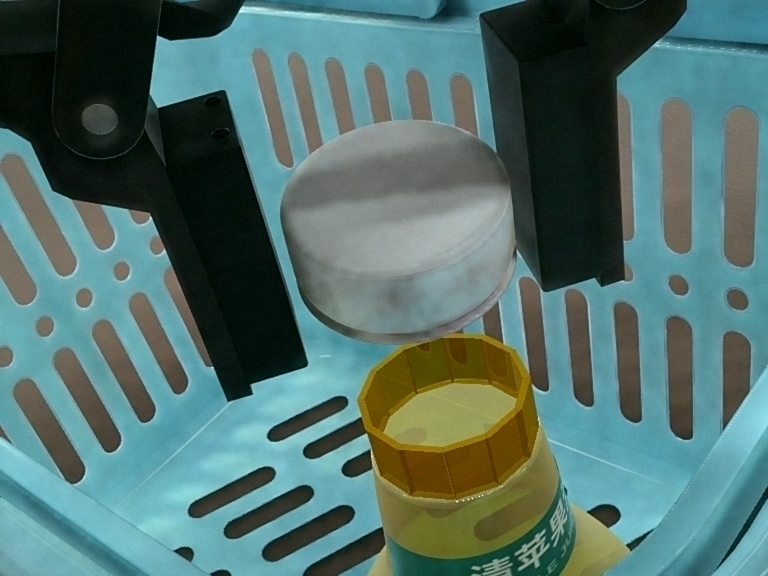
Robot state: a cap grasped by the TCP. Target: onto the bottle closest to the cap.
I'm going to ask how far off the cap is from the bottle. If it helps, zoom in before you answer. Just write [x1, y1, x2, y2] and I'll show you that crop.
[250, 60, 700, 510]
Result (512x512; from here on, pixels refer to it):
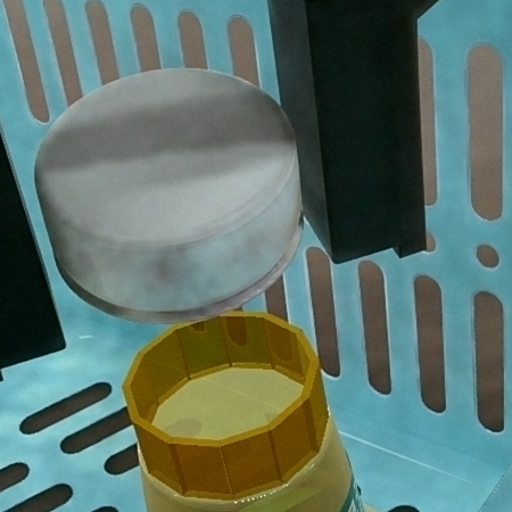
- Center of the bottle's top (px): [219, 374]
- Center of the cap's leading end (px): [176, 228]
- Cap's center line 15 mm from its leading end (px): [163, 157]
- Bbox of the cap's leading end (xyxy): [54, 143, 303, 326]
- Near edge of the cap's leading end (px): [199, 323]
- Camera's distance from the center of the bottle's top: 18.9 cm
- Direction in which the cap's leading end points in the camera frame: [0.14, 0.67, 0.73]
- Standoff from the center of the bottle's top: 27 mm
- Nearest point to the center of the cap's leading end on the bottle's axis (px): [186, 241]
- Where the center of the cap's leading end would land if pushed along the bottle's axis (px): [210, 359]
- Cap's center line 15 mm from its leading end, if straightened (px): [156, 146]
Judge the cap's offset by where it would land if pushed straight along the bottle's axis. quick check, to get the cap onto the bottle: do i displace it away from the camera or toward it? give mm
toward the camera, 4 mm
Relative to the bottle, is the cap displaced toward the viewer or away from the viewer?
Away from the viewer
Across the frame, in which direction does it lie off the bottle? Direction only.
left
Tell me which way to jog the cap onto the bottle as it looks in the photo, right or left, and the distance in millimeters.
Right, 1 millimeter
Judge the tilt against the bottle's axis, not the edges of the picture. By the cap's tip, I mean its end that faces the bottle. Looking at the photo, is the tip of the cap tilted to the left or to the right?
To the left.
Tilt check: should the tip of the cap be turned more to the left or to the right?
right
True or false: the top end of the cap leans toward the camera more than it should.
True
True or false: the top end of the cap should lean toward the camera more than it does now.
False
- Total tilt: 12°
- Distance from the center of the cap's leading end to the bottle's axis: 4 mm
